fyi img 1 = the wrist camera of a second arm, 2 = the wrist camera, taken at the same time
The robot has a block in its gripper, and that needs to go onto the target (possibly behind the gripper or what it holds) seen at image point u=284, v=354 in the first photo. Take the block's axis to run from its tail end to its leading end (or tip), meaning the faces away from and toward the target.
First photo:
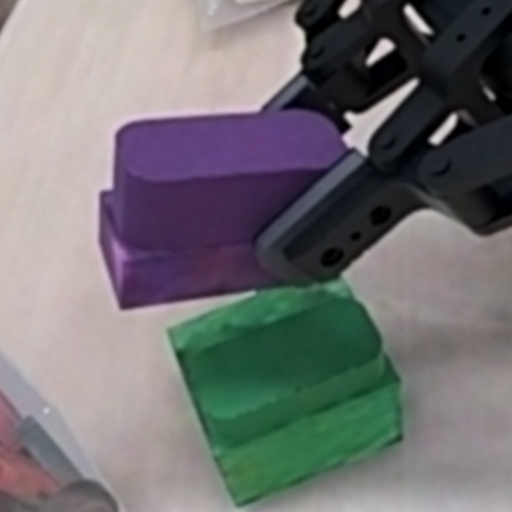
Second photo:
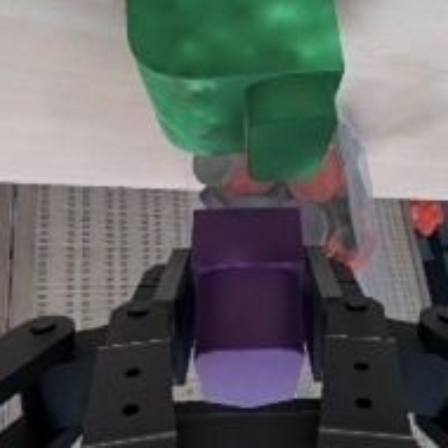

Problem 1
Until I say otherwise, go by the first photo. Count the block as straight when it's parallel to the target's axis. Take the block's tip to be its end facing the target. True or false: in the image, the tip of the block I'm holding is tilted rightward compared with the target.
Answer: False

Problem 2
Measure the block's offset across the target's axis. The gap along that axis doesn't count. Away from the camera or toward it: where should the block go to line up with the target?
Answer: Toward it

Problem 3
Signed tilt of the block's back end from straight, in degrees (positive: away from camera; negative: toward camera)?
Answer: +7°

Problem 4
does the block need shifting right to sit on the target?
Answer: yes

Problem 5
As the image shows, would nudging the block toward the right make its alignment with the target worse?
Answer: No
